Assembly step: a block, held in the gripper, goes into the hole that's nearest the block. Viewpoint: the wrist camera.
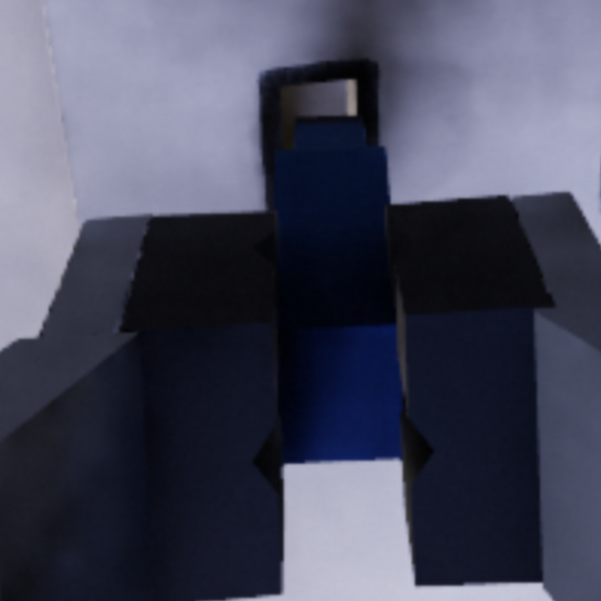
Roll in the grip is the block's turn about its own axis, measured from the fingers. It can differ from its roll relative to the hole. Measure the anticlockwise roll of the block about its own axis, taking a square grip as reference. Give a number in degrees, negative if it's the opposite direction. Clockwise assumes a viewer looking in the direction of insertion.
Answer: -1
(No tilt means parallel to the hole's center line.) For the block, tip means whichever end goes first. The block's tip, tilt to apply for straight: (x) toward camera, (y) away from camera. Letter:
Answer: x
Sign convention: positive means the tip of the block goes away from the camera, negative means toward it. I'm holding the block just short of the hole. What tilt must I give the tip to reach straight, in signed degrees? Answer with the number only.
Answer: -20
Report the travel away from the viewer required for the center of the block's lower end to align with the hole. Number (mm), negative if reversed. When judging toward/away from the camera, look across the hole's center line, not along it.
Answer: 0
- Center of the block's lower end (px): [331, 210]
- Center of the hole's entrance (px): [321, 159]
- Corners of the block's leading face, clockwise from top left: [294, 117], [362, 114], [367, 304], [299, 306]
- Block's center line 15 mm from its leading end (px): [334, 301]
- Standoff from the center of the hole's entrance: 7 mm
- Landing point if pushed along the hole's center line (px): [323, 157]
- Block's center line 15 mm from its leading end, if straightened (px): [350, 355]
